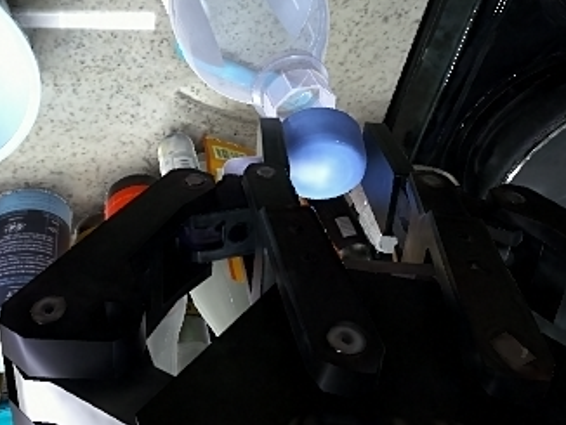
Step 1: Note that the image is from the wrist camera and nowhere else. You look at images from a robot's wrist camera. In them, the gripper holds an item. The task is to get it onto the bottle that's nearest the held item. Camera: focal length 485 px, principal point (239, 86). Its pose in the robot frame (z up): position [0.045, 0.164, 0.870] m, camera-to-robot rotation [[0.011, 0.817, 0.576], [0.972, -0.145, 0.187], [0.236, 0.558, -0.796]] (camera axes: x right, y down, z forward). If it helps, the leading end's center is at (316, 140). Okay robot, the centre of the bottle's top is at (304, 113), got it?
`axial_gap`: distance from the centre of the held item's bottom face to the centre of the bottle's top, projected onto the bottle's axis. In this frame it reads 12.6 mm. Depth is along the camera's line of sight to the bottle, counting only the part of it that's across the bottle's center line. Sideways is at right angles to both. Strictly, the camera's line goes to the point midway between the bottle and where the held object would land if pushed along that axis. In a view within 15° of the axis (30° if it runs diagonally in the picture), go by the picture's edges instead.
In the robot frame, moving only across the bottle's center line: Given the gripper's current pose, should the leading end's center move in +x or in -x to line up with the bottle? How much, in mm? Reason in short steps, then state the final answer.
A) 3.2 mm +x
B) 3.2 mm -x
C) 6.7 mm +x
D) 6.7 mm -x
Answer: Move right ≈ 0.9 mm, along [-0.44, 0.90, 0.00]
Move away from the camera ≈ -3.1 mm, along [0.90, 0.44, 0.00]
x: 0.9 × -0.44 + -3.1 × 0.9 = -3.2 mm
So: B
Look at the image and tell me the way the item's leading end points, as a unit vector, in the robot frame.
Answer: [-0.03, 0.26, -0.97]
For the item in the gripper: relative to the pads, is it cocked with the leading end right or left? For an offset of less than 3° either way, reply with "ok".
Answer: ok
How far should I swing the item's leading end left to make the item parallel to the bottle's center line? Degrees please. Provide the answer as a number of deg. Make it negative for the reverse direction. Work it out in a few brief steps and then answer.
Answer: Leading end at (316, 140)
10 mm back along its center line: (320, 160)
If it were straight, that would be at (327, 159)
The difference has a component of 7.1 px left
At about 2.89 px/mm, that's 7.1 / 2.89 = 2.5 mm
Its tail end leans asin(2.5 / 10) = 14° that way, so its leading end points right
So: 14
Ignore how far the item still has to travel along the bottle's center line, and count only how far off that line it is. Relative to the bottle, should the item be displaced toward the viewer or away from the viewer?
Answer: Toward the viewer
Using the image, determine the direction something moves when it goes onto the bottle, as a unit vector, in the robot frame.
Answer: [0.00, 0.00, -1.00]
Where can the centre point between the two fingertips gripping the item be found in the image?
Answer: (318, 143)
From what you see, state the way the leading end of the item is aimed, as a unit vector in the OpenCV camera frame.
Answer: [0.02, -0.60, 0.80]
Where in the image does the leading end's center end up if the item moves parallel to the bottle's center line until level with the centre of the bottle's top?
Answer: (305, 119)
